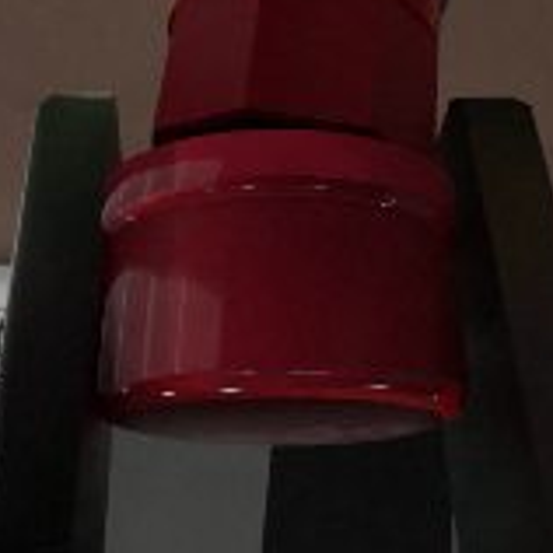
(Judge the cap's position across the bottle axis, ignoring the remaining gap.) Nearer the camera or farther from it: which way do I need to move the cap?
Nearer the camera.
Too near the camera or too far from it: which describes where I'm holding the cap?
Too far from it.
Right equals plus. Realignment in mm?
0.6 mm
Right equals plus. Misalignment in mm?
-0.6 mm
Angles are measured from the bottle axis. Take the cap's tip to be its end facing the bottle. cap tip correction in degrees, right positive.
7
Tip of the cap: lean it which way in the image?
Right
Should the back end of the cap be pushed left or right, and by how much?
Left, 7°
